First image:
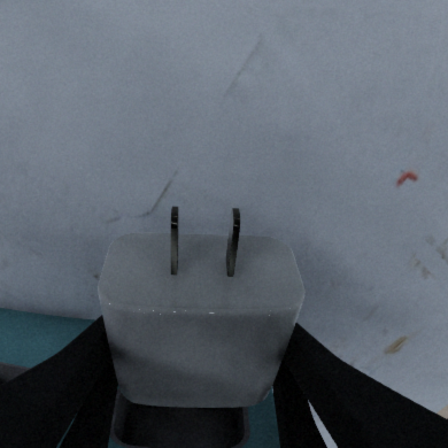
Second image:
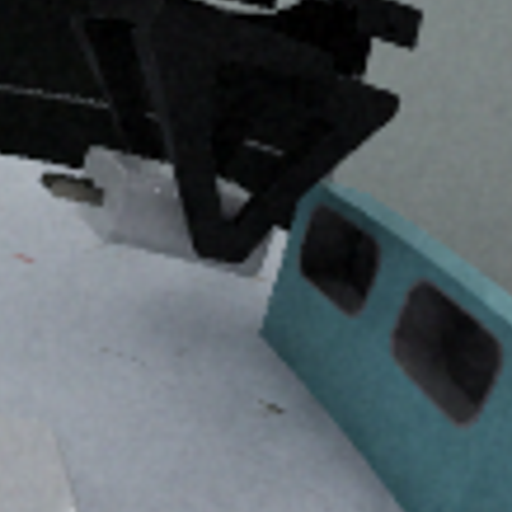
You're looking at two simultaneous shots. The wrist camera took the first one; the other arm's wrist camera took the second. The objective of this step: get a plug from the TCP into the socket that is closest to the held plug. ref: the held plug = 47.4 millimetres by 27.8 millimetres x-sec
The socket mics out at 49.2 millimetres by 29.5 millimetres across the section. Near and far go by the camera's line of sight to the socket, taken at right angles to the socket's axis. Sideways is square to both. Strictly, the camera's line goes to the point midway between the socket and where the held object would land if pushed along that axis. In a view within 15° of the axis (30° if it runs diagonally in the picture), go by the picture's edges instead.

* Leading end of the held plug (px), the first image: [194, 373]
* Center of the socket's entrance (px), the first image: [179, 416]
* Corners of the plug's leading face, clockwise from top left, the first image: [128, 337], [260, 341], [270, 407], [117, 405]
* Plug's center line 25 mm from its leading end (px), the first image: [198, 328]
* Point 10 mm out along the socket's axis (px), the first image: [179, 403]
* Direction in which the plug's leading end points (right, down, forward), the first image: [-0.04, 0.88, 0.46]
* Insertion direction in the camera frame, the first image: [-0.01, 0.92, 0.40]
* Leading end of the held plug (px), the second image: [244, 230]
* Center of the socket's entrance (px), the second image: [336, 258]
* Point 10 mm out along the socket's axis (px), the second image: [309, 250]
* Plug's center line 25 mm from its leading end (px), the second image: [170, 209]
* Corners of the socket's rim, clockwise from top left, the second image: [316, 200], [383, 247], [355, 322], [295, 268]
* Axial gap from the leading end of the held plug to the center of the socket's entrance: 30.8 mm
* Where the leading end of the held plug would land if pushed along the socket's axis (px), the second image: [329, 252]
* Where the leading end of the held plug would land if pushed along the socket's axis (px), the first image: [193, 416]
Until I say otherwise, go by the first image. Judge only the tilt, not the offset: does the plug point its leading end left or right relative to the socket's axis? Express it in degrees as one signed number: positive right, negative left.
-1
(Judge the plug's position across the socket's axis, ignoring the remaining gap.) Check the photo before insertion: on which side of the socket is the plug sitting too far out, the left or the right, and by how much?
The right, 5.5 mm
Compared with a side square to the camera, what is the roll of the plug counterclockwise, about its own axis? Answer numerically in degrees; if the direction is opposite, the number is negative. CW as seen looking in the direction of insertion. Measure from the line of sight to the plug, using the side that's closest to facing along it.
3
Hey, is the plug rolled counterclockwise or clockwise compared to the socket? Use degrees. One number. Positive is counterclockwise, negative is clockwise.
1
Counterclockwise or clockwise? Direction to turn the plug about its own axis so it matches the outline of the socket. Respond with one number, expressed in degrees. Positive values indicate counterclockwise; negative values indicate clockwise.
-1
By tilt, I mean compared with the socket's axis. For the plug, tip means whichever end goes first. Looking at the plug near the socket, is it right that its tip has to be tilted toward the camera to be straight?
Yes
